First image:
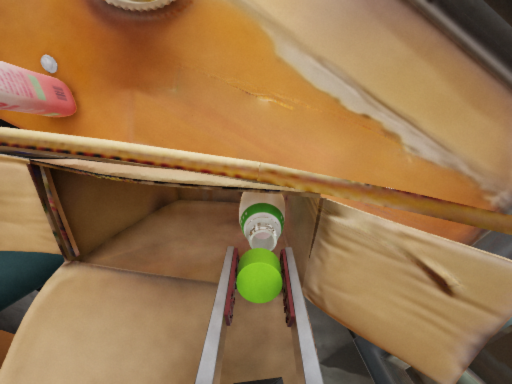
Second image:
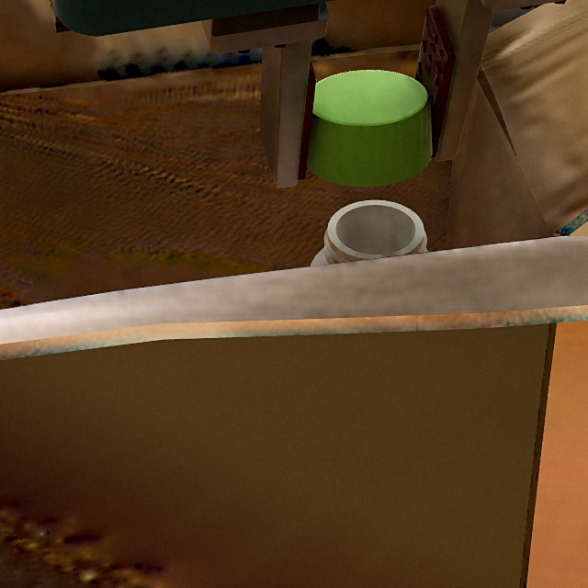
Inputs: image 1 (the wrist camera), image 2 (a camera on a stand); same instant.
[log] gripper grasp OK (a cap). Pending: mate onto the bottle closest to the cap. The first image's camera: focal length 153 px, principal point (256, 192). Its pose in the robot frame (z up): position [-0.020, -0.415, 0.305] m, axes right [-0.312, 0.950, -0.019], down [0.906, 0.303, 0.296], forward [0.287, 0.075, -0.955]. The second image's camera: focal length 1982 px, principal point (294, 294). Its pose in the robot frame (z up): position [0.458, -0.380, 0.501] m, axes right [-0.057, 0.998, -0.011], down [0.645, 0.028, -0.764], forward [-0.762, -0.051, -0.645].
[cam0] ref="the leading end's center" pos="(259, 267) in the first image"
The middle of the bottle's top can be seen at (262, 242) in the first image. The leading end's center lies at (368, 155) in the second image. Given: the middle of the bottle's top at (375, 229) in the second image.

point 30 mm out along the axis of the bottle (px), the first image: (263, 267)
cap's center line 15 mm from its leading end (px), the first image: (259, 282)
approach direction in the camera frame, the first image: [0.02, -0.30, 0.96]
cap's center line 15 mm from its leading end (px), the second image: (366, 101)
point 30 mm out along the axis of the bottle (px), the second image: (377, 133)
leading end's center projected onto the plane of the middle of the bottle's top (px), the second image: (366, 239)
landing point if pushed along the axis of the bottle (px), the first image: (259, 245)
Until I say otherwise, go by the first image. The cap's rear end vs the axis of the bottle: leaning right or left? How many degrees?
0°
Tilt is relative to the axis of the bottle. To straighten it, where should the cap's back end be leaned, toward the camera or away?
It should be leaned away from the camera.
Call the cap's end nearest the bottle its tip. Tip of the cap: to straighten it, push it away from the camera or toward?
Toward
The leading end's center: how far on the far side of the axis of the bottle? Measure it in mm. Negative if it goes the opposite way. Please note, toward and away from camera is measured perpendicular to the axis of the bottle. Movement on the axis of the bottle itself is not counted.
3.1
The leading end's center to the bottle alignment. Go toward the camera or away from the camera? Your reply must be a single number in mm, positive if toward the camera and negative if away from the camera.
3.1
